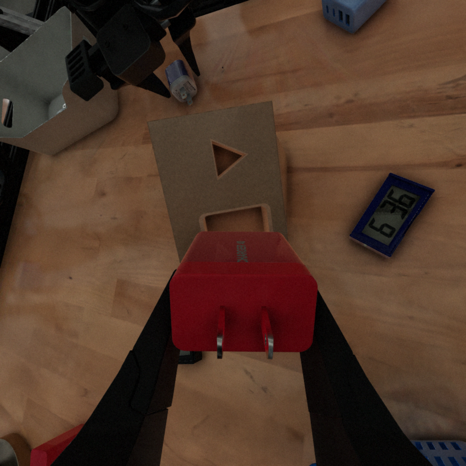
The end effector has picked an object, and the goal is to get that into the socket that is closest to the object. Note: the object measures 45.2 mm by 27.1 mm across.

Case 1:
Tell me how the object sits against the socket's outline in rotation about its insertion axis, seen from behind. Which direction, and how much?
Clockwise, 10 degrees

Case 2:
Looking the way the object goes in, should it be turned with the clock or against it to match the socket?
Against it

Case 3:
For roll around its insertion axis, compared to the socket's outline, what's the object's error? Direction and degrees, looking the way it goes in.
Clockwise 10°

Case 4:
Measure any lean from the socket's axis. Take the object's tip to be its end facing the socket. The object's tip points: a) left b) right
b

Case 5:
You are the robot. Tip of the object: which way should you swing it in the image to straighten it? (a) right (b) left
b

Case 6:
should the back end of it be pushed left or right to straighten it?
right

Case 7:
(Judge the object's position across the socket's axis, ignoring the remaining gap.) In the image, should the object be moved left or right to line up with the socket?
Right
